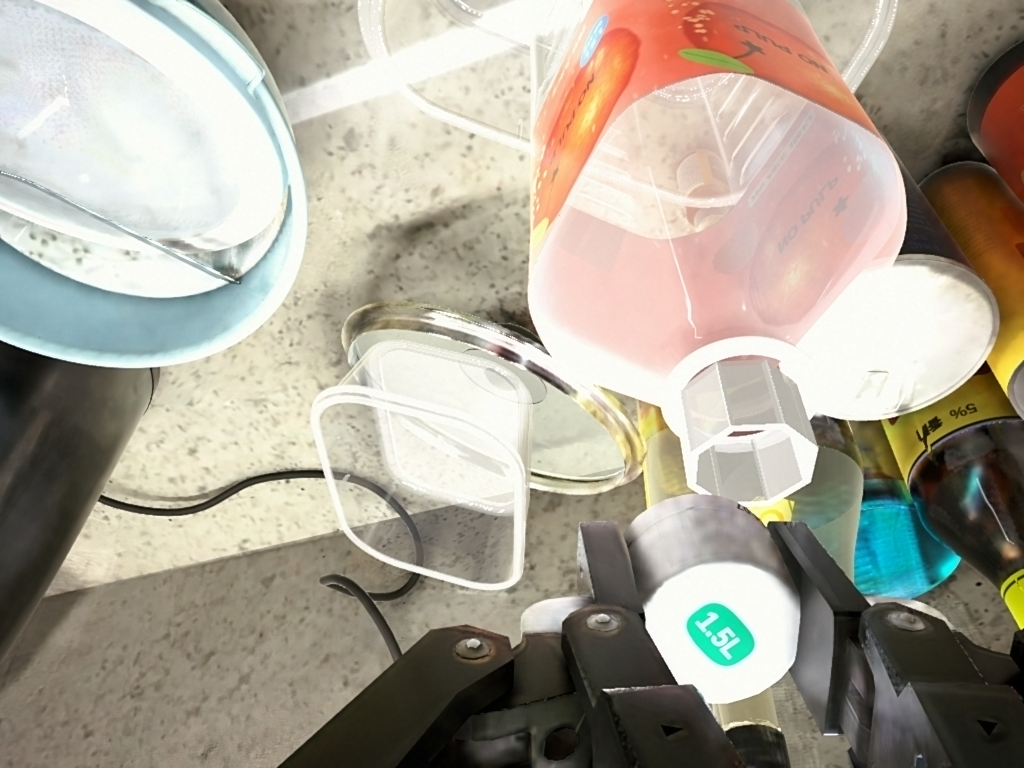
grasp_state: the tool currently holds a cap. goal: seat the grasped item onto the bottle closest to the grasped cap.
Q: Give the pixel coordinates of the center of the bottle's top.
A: (751, 467)
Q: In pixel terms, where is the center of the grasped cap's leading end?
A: (694, 565)
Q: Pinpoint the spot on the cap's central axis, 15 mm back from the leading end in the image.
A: (711, 609)
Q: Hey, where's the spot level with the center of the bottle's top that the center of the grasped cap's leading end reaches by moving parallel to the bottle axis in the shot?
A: (685, 510)
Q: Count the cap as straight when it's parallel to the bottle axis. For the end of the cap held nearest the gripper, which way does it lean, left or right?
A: right
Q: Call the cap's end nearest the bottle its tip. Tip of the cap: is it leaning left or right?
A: Left.
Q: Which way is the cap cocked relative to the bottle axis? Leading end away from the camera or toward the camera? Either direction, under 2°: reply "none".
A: Away
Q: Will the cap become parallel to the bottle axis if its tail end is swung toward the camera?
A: No
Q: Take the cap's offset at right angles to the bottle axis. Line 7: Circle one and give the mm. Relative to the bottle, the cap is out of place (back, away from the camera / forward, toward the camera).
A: Back, away from the camera, 9.9 mm
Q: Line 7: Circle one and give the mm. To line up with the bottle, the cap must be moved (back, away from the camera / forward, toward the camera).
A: Forward, toward the camera, 9.9 mm
